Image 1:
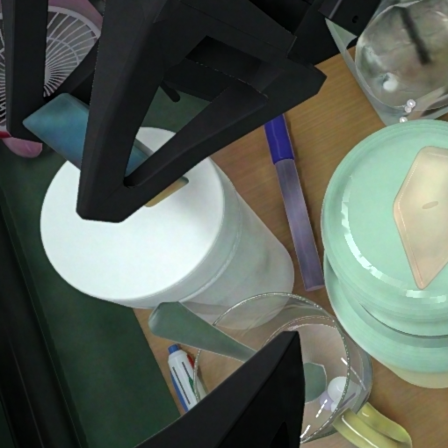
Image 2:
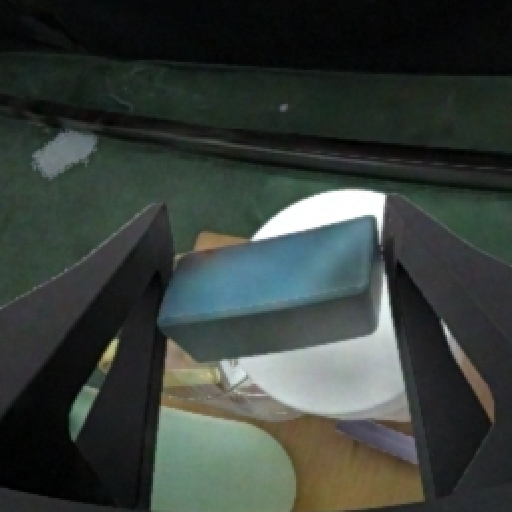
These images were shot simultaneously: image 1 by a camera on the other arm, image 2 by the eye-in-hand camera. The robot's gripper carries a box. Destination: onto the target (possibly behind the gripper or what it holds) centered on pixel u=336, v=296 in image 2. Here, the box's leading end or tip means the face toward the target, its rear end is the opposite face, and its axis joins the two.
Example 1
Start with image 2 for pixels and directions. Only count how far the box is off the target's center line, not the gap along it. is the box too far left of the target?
yes
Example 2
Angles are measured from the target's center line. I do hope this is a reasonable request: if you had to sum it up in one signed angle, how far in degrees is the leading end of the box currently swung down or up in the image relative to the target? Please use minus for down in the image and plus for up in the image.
-7°
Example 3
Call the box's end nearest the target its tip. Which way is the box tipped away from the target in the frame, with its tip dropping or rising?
dropping
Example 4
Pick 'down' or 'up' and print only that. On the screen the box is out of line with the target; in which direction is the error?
down
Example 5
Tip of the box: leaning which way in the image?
Left
